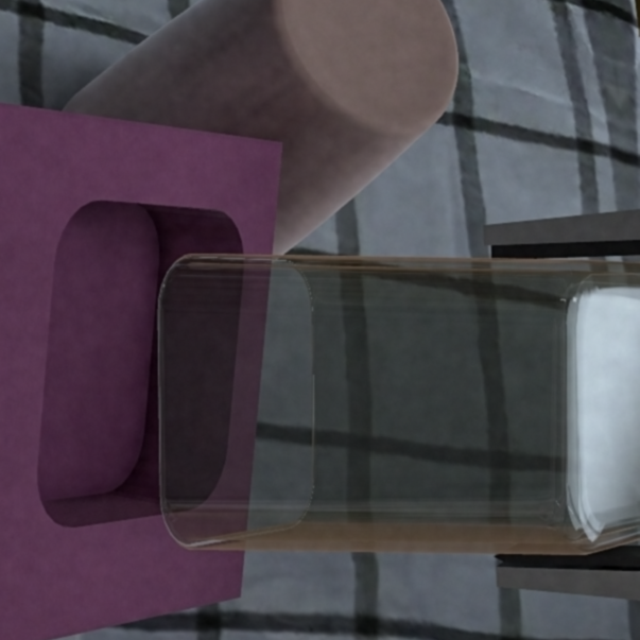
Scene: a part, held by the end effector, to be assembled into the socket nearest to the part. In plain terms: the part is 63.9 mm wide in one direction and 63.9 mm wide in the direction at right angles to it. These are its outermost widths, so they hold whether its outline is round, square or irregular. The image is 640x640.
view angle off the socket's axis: 54 deg
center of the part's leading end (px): (240, 398)
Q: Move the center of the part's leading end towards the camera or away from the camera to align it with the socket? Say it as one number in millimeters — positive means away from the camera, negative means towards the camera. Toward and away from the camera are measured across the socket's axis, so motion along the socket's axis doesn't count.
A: -20.4
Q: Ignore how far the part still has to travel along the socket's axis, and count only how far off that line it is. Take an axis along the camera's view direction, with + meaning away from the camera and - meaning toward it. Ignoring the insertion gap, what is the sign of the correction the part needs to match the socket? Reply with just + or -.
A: -
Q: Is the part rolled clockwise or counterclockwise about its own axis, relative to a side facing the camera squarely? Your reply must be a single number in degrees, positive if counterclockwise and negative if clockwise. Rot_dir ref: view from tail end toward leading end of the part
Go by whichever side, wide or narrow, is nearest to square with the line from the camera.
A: 3
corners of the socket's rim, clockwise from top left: (59, 196), (249, 212), (222, 505), (31, 533)
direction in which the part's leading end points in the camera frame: [-0.83, 0.00, 0.56]
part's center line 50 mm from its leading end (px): (439, 400)
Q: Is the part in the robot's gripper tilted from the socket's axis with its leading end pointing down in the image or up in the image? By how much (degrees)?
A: down, 7 deg
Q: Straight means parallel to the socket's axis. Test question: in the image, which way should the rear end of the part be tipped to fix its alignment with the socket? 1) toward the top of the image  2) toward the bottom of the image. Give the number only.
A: 2
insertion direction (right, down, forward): [-0.82, -0.12, 0.55]
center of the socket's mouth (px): (147, 362)
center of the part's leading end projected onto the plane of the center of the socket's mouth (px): (196, 391)
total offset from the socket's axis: 20.9 mm
